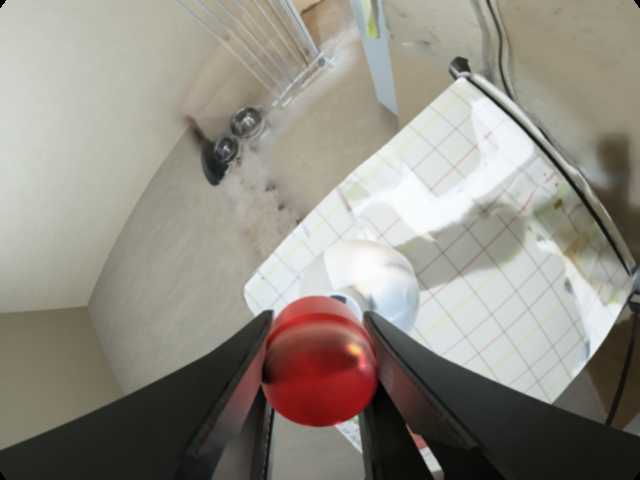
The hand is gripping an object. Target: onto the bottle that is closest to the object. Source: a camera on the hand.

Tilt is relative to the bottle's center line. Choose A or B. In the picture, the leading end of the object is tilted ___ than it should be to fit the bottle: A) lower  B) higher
B

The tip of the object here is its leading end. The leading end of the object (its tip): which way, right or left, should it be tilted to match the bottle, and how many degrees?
Right, 22°

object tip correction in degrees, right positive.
22

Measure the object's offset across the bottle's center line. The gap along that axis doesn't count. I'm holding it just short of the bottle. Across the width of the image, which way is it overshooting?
To the right.

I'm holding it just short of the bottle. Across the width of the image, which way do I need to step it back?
To the left.
